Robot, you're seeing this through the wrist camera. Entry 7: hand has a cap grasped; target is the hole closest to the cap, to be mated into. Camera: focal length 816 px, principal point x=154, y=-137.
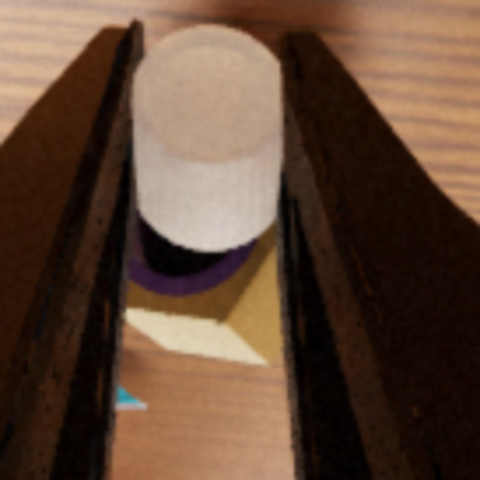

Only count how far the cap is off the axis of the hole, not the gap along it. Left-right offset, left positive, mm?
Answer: -9 mm
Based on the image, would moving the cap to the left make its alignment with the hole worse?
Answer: No
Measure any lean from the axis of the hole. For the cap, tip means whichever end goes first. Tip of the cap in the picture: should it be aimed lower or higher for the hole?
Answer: higher
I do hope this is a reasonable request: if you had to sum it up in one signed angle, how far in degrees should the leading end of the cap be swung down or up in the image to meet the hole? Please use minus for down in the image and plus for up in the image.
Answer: +5.4°
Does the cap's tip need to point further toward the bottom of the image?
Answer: No
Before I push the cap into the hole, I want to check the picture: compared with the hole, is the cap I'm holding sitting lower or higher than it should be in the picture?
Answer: lower
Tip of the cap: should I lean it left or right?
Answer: Right.
